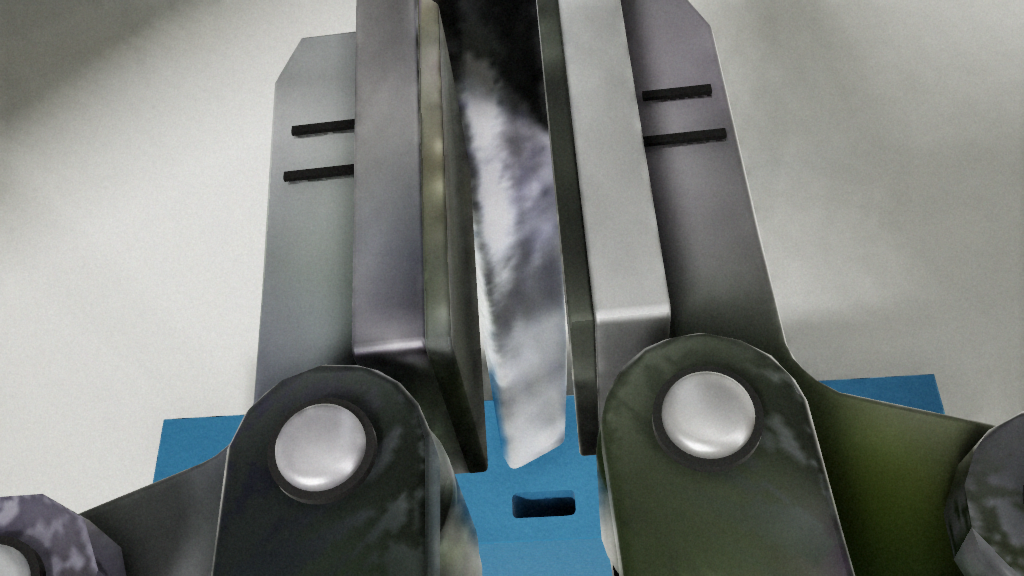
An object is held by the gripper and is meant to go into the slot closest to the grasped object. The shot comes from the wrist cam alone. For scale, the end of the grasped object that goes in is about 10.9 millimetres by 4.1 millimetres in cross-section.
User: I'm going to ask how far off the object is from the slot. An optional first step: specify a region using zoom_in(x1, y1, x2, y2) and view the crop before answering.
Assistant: zoom_in(470, 300, 700, 530)
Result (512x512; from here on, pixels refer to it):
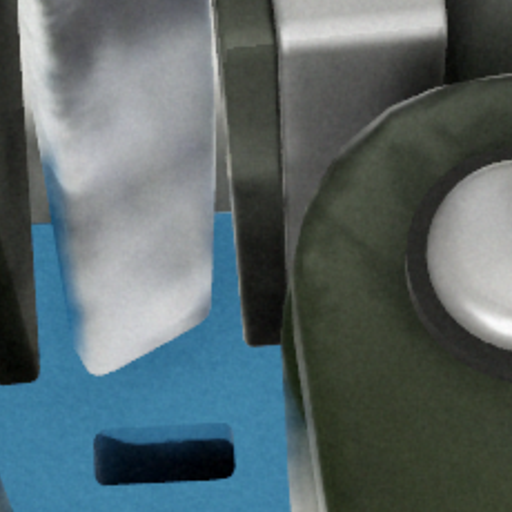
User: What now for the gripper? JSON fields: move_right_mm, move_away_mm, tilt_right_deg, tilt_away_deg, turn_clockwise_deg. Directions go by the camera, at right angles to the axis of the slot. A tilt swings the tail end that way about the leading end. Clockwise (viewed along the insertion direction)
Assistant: {"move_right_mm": 0.1, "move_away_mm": 0.4, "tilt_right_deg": -1, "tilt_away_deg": -1, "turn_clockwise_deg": 27}
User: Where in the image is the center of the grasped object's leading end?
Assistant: (141, 329)
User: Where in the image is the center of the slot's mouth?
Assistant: (164, 453)
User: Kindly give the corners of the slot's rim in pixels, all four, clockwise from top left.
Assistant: (93, 429), (232, 422), (236, 479), (94, 486)
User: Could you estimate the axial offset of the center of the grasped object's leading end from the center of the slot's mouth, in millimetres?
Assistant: 28 mm
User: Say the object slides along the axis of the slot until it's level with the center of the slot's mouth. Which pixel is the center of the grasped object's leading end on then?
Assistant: (163, 458)
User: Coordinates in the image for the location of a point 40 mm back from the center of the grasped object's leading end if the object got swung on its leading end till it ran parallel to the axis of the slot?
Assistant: (97, 61)
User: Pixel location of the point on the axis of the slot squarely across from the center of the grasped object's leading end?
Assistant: (142, 323)
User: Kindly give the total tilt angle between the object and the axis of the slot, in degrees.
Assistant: 1 deg
